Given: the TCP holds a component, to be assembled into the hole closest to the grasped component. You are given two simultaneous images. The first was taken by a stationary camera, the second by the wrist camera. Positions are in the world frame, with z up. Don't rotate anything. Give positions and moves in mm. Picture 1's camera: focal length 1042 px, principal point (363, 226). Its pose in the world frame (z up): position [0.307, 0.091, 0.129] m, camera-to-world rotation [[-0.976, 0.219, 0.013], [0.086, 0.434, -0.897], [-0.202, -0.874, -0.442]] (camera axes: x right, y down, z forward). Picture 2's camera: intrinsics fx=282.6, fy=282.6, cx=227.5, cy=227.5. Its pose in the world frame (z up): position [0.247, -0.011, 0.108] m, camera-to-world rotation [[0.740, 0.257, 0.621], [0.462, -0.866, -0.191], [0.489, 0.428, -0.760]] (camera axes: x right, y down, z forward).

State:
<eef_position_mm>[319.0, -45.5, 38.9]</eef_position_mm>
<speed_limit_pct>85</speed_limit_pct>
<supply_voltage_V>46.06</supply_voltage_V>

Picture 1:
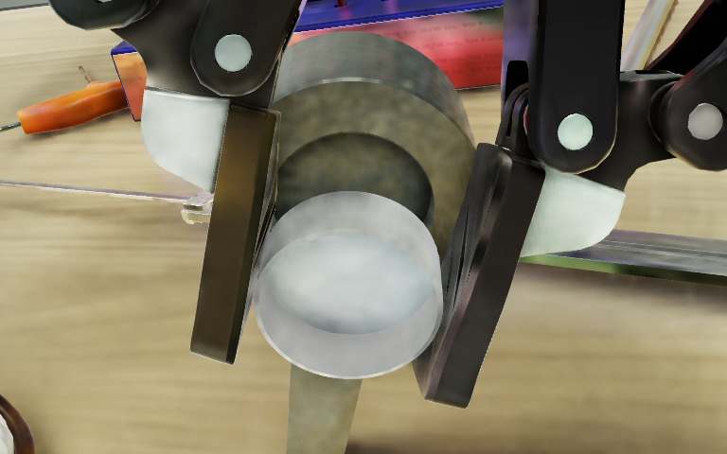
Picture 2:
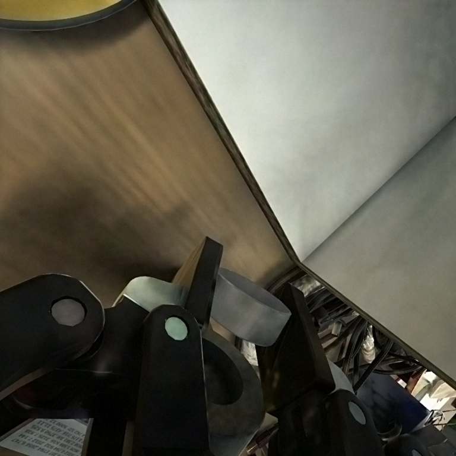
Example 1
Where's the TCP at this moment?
[319.0, -45.5, 38.9]
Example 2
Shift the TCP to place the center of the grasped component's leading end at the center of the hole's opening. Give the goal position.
[317.5, -64.0, 39.1]
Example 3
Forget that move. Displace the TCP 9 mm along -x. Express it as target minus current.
[-9.0, 0.0, 0.0]
